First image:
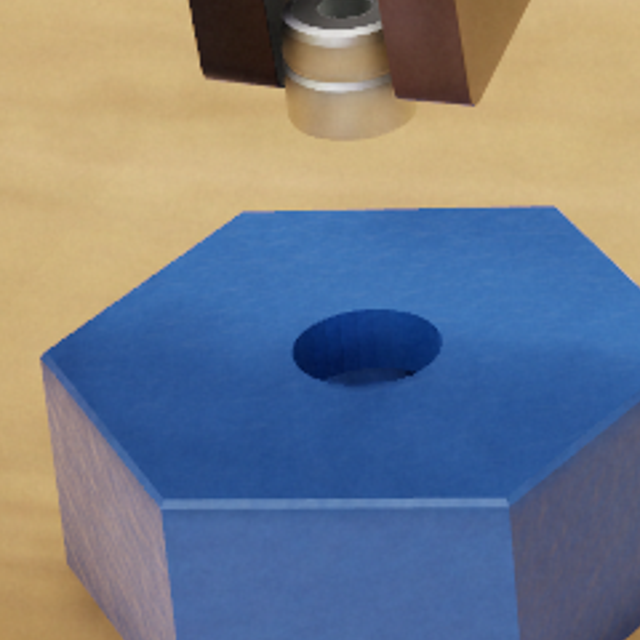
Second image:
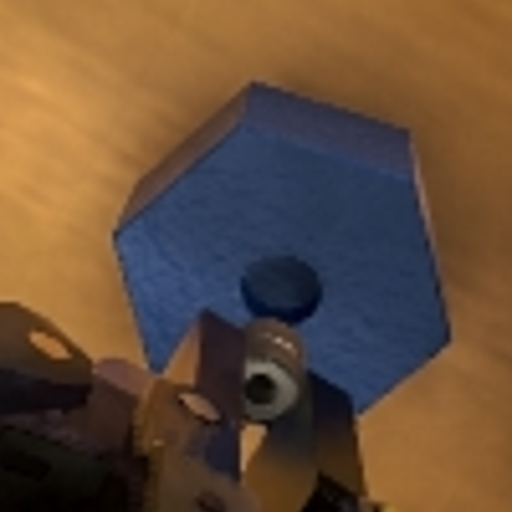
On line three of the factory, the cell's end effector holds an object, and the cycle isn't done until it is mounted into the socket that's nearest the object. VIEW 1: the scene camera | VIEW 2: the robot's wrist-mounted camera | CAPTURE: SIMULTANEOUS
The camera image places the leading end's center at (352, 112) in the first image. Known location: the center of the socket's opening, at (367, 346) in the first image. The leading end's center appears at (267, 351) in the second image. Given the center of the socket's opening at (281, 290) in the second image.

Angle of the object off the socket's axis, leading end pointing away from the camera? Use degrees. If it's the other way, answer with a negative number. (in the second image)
0

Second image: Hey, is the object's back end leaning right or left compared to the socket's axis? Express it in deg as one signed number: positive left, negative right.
1

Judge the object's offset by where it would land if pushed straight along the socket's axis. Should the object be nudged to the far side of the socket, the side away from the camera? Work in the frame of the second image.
Yes

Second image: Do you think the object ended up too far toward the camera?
Yes
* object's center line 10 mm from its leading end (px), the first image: (344, 6)
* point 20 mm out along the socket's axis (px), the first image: (348, 147)
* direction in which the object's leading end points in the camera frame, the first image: [0.10, 0.86, 0.50]
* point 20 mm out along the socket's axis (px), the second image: (271, 354)
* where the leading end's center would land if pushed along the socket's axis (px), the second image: (279, 272)
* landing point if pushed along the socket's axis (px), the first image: (376, 365)
